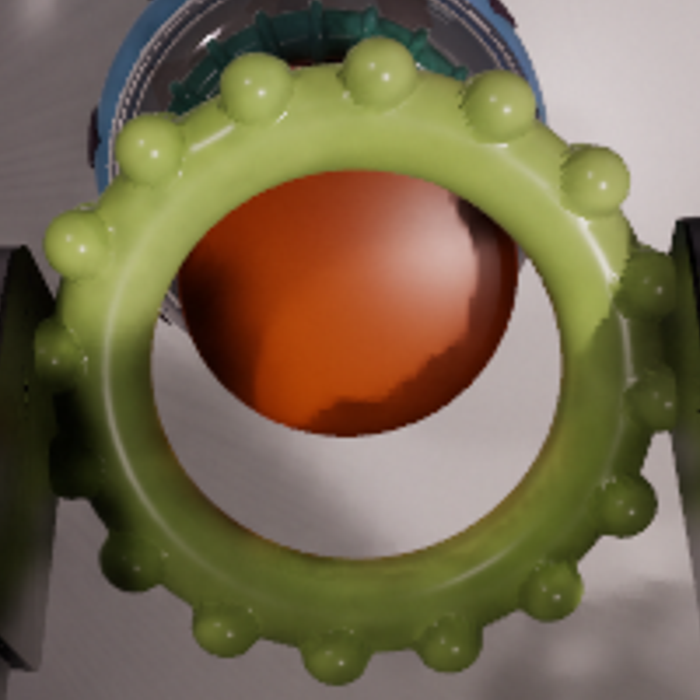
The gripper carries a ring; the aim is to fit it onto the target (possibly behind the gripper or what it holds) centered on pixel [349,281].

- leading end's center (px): x=357, y=356
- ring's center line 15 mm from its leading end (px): x=356, y=396
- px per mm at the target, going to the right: 8.7
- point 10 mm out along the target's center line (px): x=354, y=302
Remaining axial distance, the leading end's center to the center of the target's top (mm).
Unclear when looking along the axis: roughly 3 to 18 mm. A look from the side would help.
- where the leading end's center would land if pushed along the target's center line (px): x=352, y=330
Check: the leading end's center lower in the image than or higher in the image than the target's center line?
lower
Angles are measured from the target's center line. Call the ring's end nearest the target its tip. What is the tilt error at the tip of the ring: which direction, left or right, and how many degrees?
Right, 4°
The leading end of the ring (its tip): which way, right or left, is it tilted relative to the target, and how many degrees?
Right, 4°
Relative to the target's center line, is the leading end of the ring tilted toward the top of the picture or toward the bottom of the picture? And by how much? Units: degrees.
down, 2°
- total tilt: 4°
